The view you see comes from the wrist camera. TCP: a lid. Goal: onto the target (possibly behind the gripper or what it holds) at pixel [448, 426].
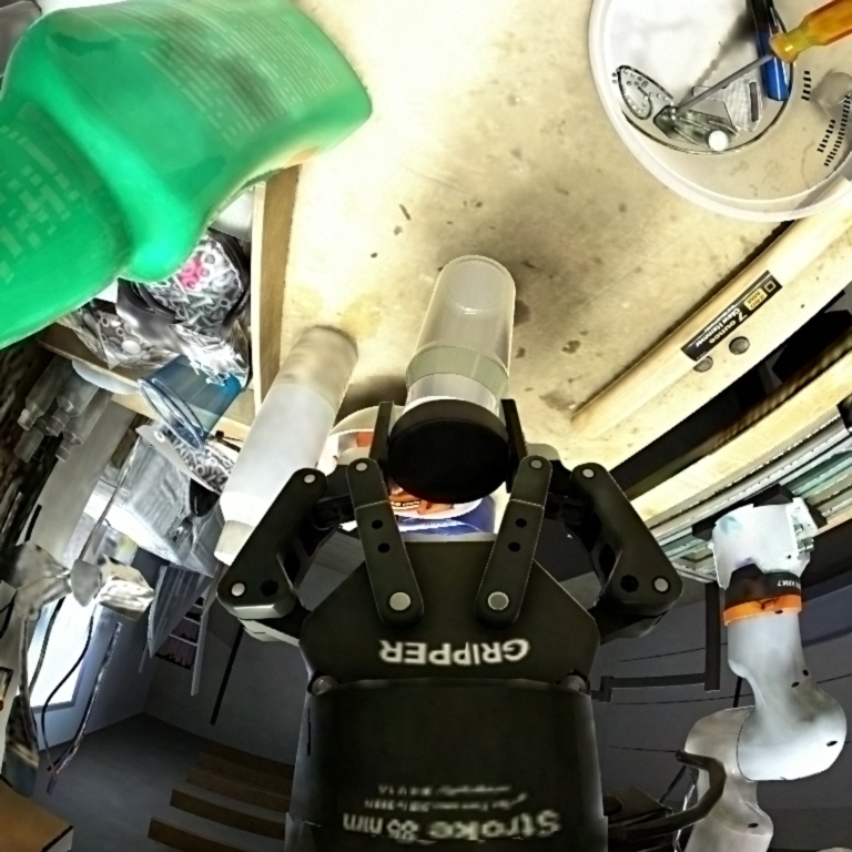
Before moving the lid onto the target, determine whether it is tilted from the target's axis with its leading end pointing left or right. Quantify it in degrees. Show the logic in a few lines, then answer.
Leading end at x=449, y=446
10 mm back along its center line: x=448, y=463
If it were straight, that would be at x=445, y=467
The difference has a component of 2.9 px right
At about 2.51 px/mm, that's 2.9 / 2.51 = 1.2 mm
Its back end leans asin(1.2 / 10) = 7° that way, so its leading end points left
Answer: left, 7 deg
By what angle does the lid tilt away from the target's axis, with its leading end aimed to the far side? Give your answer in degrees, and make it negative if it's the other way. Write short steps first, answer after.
If it were straight, the lid would be seen about 57° from end-on
It's seen about 44° from end-on
Its back end leans 57 - 44 = 13° to the near side, so its leading end points to the far side
Answer: 13
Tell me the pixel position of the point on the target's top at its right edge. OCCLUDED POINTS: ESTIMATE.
x=494, y=436
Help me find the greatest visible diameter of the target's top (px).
94 px
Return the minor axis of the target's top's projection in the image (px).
55 px
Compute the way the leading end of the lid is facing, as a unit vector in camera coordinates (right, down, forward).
[0.06, -0.66, 0.75]
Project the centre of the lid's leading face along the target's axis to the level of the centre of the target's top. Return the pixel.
x=453, y=428
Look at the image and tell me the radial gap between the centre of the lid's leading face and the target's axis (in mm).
2.2 mm
